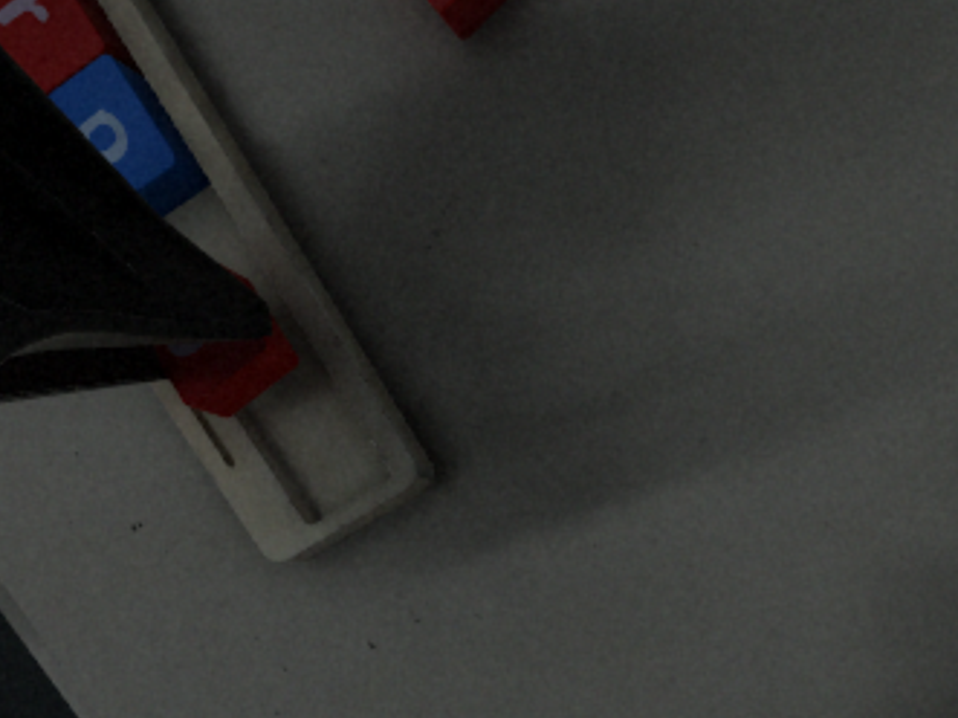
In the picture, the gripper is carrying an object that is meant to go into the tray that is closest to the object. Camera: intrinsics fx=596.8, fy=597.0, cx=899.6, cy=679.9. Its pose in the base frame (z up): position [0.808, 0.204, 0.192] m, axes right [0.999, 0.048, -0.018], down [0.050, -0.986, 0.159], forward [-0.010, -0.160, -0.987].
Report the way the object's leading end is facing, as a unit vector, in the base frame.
[0.06, -0.12, -0.99]
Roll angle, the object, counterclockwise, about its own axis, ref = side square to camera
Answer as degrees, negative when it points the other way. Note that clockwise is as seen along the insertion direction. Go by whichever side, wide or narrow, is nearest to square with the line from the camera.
-33.4
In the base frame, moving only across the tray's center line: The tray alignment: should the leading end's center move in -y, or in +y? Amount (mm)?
+y, 1.2 mm
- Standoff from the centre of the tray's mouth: 3.3 mm
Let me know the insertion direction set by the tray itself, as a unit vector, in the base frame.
[0.00, 0.00, -1.00]
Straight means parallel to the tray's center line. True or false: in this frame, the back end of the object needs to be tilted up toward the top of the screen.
False
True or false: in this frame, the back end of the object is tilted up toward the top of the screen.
True
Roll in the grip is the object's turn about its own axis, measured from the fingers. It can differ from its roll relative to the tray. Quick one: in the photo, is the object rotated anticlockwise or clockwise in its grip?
It's rotated anticlockwise in its grip.
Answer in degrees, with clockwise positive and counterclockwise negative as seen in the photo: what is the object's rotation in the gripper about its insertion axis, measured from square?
-14.8°
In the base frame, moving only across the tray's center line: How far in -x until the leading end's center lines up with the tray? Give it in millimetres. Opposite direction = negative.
-1.8
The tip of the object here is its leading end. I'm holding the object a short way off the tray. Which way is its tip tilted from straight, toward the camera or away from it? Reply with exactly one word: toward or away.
toward
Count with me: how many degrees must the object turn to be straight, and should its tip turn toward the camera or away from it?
5.3 degrees, away from the camera.
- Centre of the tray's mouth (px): (253, 349)
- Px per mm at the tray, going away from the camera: 3.4
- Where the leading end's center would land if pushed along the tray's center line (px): (248, 353)
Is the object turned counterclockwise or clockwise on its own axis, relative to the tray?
Counterclockwise
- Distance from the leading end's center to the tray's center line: 2.1 mm
